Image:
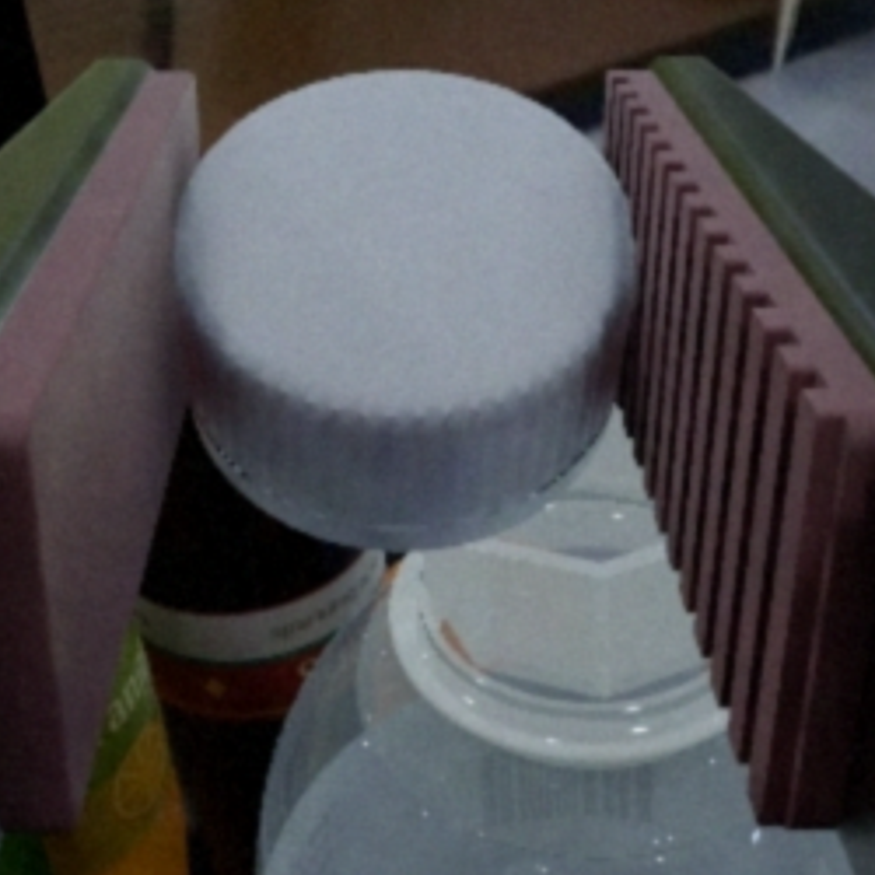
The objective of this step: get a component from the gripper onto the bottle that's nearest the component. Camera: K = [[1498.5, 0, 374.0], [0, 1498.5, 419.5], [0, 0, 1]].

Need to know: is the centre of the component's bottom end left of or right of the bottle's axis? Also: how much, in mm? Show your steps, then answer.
Leading end at (401, 366), bottle at (587, 461)
Gap along the axis ≈ 8.1 mm
Pushed straight on, it lands at (410, 456)
Its miss has a component of 176.6 px left
Scale that way ≈ 13.66 px/mm
Offset = 176.6 / 13.66 = 12.9 mm
Answer: 12.9 mm left
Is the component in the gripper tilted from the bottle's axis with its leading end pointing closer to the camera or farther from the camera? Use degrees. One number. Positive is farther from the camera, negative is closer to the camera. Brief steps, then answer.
If it were straight, the component would be seen about 56° from end-on
It's seen about 37° from end-on
Its rear end leans 56 - 37 = 19° closer to the camera, so its leading end points farther from the camera
Answer: 19
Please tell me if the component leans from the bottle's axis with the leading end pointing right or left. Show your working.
Leading end at (401, 366)
10 mm back along its center line: (402, 275)
If it were straight, that would be at (389, 243)
The difference has a component of 13.7 px right
At about 15.04 px/mm, that's 13.7 / 15.04 = 0.9 mm
Its rear end leans asin(0.9 / 10) = 5° that way, so its leading end points left
Answer: left
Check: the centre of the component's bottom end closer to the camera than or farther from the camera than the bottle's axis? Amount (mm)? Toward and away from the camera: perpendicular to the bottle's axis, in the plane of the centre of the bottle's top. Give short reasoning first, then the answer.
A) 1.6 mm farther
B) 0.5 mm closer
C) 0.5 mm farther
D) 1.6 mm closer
Leading end at (401, 366), bottle at (587, 461)
Gap along the axis ≈ 8.1 mm
Pushed straight on, it lands at (410, 456)
Its miss has a component of 13.5 px farther from the camera
Scale that way ≈ 8.32 px/mm
Offset = 13.5 / 8.32 = 1.6 mm
Answer: A
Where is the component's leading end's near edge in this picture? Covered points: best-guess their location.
(396, 552)
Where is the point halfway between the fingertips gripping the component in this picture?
(399, 206)
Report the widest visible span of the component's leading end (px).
427
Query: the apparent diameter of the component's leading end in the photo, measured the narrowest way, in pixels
342
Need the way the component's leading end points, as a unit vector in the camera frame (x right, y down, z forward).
[0.01, 0.57, 0.82]
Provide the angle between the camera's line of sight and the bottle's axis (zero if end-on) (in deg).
52
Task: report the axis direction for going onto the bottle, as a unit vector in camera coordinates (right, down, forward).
[0.09, 0.81, 0.58]
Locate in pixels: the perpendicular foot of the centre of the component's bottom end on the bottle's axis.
(586, 369)
